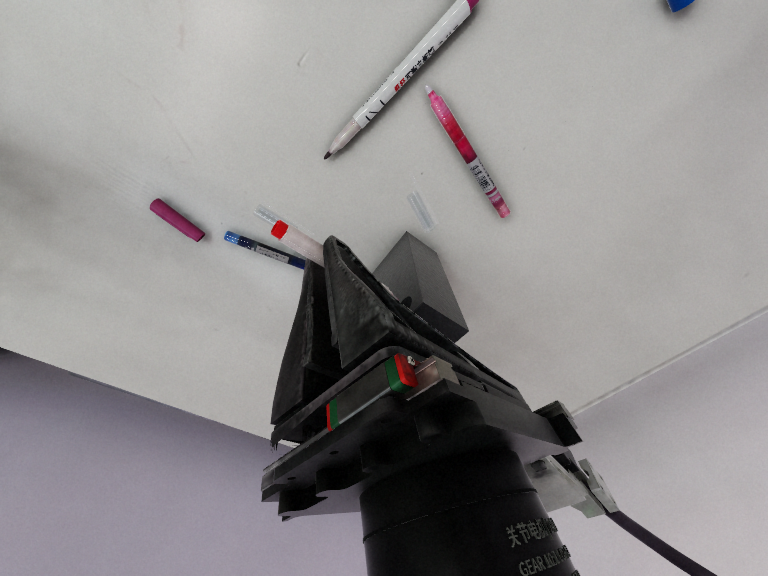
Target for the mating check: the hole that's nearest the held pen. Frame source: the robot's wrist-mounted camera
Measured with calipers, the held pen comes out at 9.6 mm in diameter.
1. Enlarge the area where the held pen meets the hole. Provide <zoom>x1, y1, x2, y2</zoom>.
<zoom>360, 270, 460, 370</zoom>
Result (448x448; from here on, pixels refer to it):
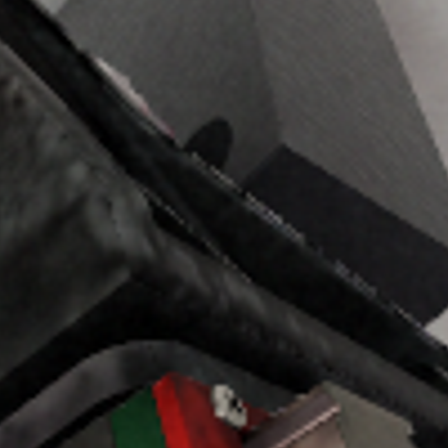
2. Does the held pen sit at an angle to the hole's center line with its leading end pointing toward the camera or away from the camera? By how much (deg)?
16° away
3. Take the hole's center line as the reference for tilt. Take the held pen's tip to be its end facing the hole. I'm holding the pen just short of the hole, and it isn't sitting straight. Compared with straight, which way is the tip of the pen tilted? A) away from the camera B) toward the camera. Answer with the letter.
A
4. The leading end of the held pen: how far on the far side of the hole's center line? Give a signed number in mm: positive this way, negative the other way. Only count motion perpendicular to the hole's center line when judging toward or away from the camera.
-0.4
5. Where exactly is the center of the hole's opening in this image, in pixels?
[197, 165]
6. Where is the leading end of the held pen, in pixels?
[167, 144]
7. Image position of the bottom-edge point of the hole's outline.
[169, 212]
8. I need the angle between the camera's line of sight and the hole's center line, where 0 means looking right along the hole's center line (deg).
65
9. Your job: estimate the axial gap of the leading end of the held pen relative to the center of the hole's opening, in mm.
5.8
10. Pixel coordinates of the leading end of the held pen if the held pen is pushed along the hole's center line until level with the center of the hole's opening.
[199, 163]
